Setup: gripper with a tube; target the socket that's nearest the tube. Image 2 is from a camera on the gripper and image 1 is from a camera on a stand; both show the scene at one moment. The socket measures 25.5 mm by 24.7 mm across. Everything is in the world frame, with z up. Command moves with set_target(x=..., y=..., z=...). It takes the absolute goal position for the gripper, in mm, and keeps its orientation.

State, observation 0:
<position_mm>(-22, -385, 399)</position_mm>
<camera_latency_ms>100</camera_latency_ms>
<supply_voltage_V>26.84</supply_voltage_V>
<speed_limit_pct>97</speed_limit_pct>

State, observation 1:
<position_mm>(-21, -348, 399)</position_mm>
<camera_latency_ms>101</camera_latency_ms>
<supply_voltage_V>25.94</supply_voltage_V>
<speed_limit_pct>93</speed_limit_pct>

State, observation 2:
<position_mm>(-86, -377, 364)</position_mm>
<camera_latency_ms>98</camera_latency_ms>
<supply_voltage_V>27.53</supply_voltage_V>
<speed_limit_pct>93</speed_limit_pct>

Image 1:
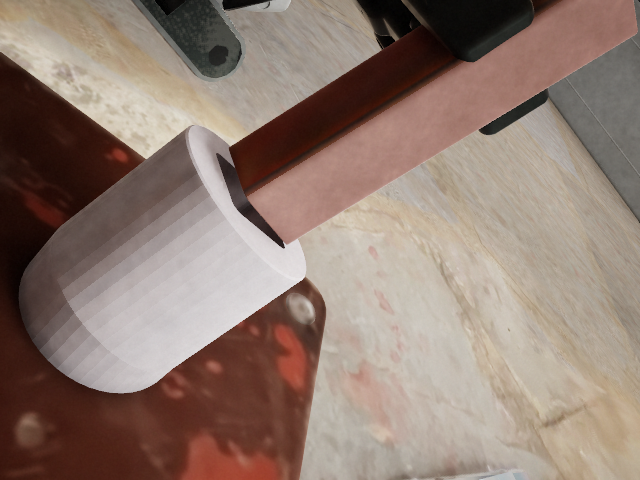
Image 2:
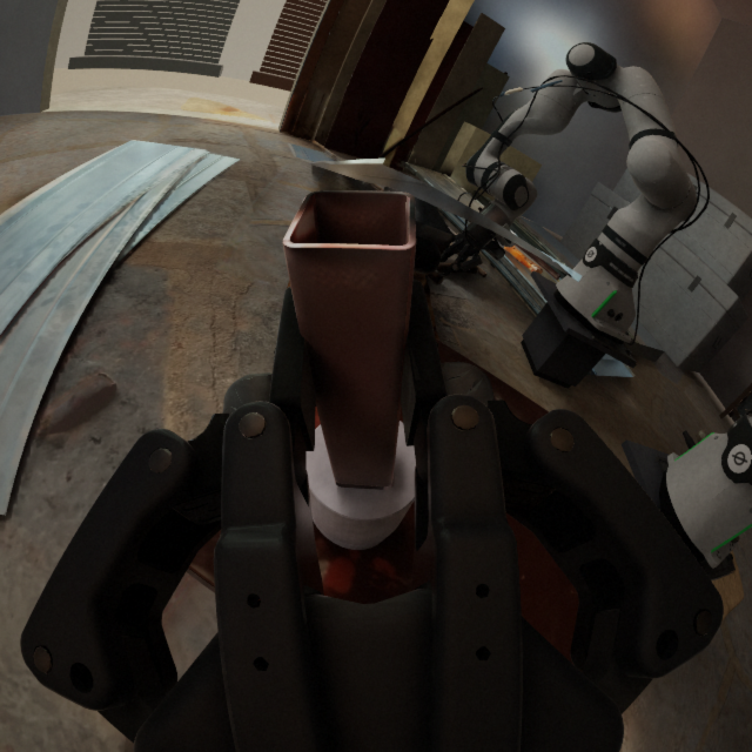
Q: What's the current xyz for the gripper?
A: (-86, -377, 364)

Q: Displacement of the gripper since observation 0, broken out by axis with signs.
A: (-64, 8, -35)
